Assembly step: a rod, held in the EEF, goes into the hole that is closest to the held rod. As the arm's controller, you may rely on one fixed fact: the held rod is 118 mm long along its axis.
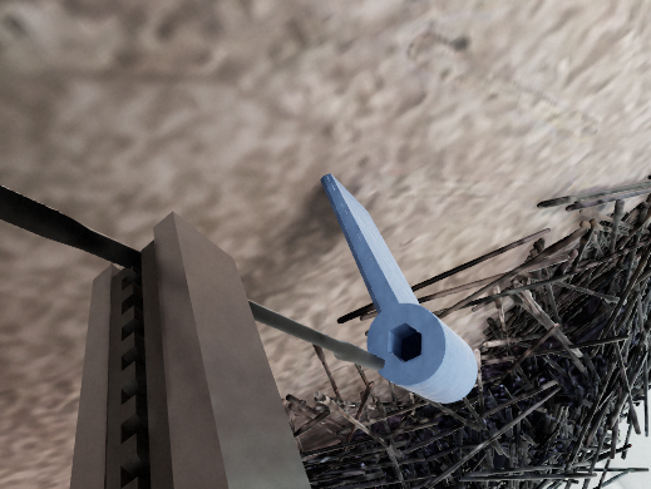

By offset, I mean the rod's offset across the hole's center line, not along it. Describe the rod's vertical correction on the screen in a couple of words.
Move it up
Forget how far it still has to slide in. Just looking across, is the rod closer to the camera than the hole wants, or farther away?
farther away
